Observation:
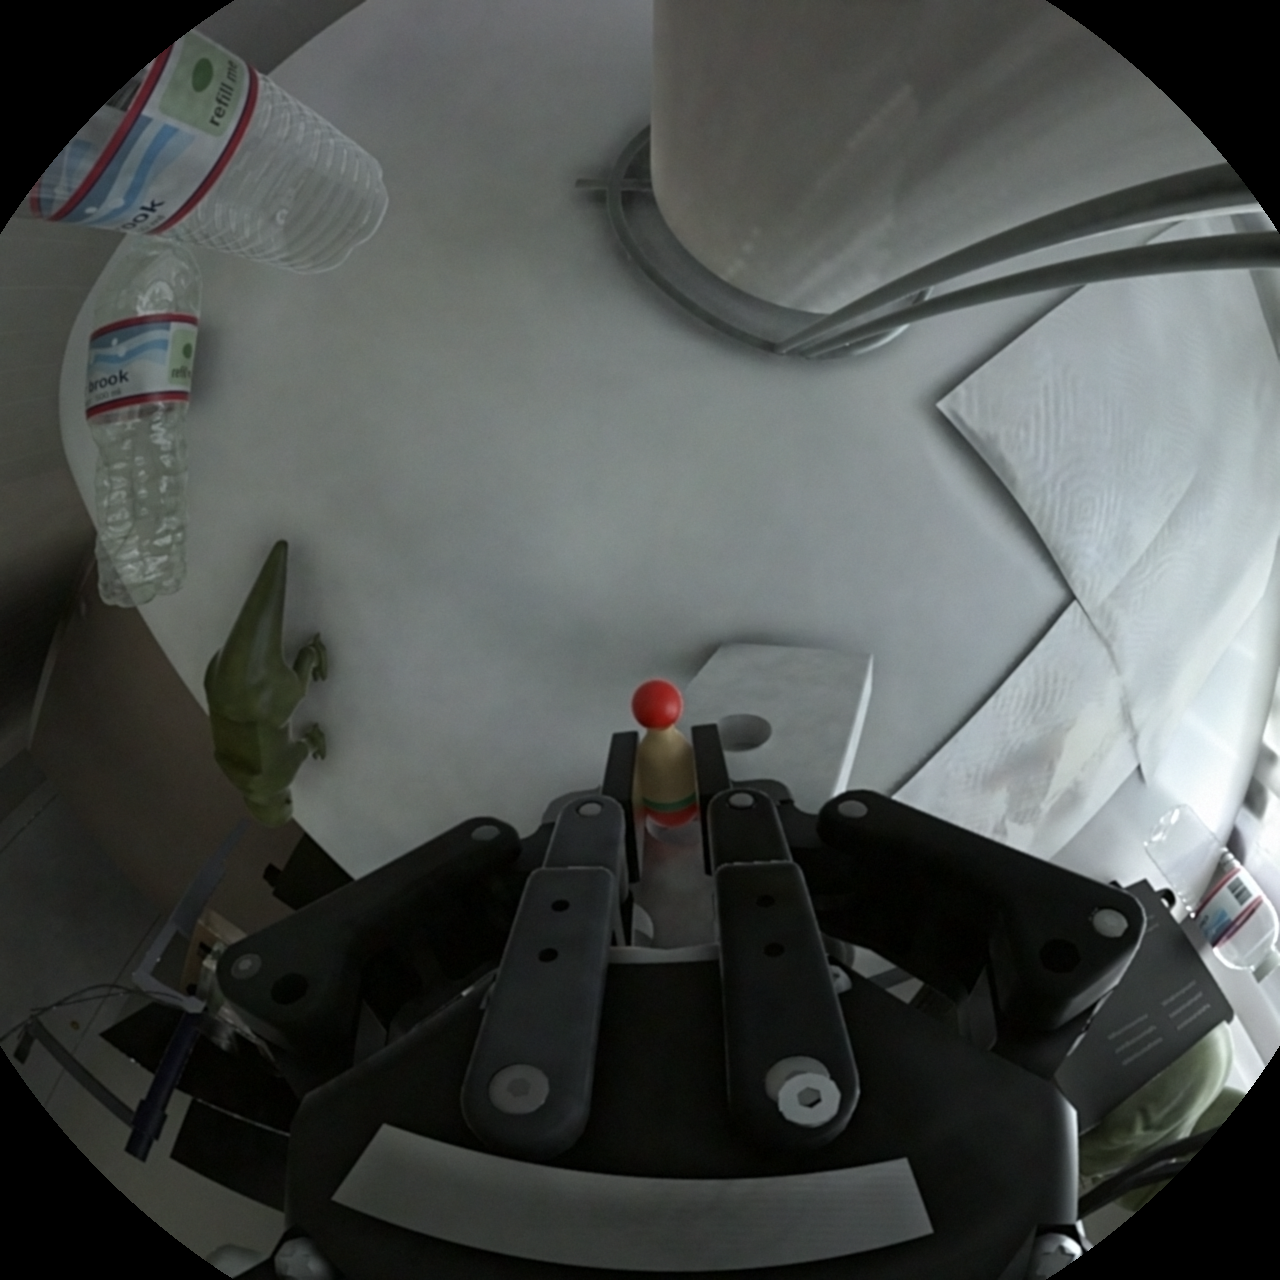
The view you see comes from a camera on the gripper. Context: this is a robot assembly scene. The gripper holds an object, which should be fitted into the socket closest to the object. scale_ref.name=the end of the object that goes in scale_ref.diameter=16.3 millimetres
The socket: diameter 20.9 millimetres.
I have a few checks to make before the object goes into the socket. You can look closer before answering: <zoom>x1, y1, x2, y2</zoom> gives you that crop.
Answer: <zoom>580, 660, 800, 880</zoom>
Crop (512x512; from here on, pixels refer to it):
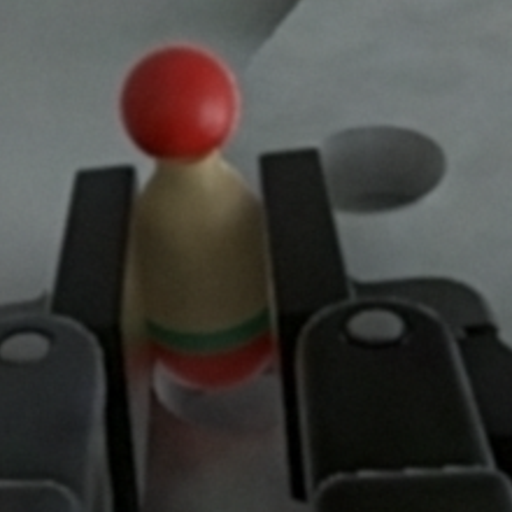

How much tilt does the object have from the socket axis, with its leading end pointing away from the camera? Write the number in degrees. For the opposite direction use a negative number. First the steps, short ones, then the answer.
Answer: If it were straight, the object would be seen about 48° from end-on
It's seen about 46° from end-on
Its back end leans 48 - 46 = 2° nearer to the camera, so its leading end points further from the camera
=> 2

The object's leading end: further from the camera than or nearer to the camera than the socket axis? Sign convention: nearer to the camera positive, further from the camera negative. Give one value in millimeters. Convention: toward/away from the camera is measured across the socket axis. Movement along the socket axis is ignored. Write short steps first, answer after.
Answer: Leading end at x=218, y=355, socket at x=245, y=365
Gap along the axis ≈ 0.8 mm
Pushed straight in, it lands at x=219, y=360
Its miss has a component of 9.4 px further from the camera
Scale that way ≈ 5.93 px/mm
Offset = 9.4 / 5.93 = 1.6 mm
=> -1.6

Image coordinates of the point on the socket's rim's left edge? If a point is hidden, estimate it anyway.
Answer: x=153, y=379

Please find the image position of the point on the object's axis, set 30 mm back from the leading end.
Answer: x=183, y=138

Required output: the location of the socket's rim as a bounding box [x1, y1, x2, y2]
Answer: [154, 304, 339, 432]

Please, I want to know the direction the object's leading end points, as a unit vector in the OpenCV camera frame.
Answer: [0.15, 0.90, 0.41]

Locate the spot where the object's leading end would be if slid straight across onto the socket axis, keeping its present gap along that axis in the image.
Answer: x=245, y=360
